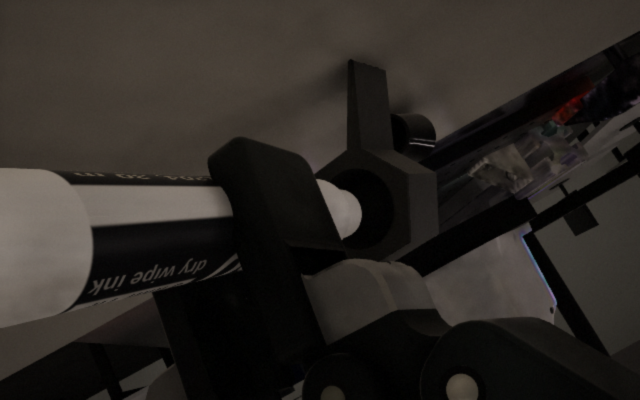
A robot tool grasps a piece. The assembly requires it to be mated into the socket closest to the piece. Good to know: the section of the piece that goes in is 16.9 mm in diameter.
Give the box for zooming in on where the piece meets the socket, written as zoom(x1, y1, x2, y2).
zoom(150, 70, 460, 380)
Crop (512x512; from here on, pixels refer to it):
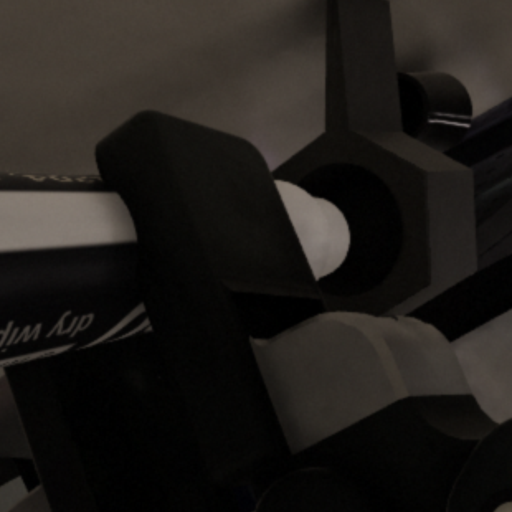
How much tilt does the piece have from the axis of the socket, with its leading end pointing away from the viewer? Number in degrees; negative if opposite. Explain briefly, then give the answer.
Leading end at [312, 237]
50 mm back along its center line: [115, 256]
If it were straight, that would be at [94, 268]
The difference has a component of 21.4 px toward the viewer
At about 7.25 px/mm, that's 21.4 / 7.25 = 3.0 mm
Its tail end leans asin(3.0 / 50) = 3° that way, so its leading end points away from the viewer
So: 3
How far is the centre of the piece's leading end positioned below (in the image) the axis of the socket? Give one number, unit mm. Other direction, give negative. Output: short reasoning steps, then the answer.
Leading end at [312, 237], socket at [340, 229]
Gap along the axis ≈ 14.9 mm
Pushed straight in, it lands at [356, 231]
Its miss has a component of 3.6 px toward the bottom of the picture
Scale that way ≈ 6.16 px/mm
Offset = 3.6 / 6.16 = 0.6 mm
So: 0.6
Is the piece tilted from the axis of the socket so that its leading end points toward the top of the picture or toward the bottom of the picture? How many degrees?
1° down
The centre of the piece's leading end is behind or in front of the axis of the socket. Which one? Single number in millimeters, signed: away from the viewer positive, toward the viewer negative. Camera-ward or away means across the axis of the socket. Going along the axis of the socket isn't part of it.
-2.7
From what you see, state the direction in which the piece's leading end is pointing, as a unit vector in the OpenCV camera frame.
[0.45, -0.02, 0.89]
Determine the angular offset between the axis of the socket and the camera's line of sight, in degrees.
27
